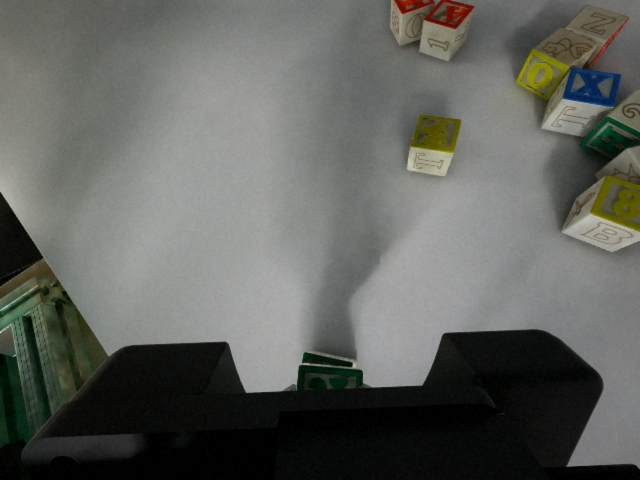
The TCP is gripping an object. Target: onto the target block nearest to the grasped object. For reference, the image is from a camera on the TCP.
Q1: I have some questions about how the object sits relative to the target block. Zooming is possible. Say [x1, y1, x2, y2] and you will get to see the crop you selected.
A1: [250, 280, 430, 460]
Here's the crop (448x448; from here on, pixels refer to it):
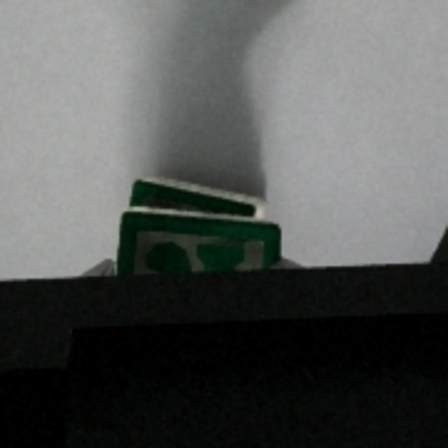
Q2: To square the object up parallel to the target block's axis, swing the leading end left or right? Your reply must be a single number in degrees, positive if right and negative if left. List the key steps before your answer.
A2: Leading end at [191, 286]
10 mm back along its center line: [192, 293]
If it were straight, that would be at [183, 293]
The difference has a component of 9.2 px right
At about 4.82 px/mm, that's 9.2 / 4.82 = 1.9 mm
Its rear end leans asin(1.9 / 10) = 11° that way, so its leading end points left
Final answer: 11
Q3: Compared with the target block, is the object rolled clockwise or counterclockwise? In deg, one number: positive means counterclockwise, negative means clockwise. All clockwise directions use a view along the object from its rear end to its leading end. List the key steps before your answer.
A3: Across its leading end, its midline runs from [122, 280] to [261, 293]
Matched to the target block, that would run from [123, 271] to [260, 301]
So it's rolled about 6° counterclockwise
Final answer: 6
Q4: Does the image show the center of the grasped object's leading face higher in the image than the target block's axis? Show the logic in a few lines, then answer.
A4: Leading end at [191, 286], target block at [182, 260]
Gap along the axis ≈ 5.2 mm
Pushed straight on, it lands at [195, 283]
Its miss has a component of 22.4 px down in the image
Scale that way ≈ 4.96 px/mm
Offset = 22.4 / 4.96 = 4.5 mm
Final answer: no
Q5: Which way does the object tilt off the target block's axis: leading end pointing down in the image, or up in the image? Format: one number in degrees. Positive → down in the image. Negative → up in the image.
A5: 1
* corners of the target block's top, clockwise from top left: [132, 177], [257, 204], [236, 352], [105, 317]
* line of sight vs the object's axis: 7 degrees
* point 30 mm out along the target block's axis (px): [153, 278]
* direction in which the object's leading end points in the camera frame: [0.00, 0.37, 0.93]
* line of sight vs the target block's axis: 12 degrees
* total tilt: 11 degrees
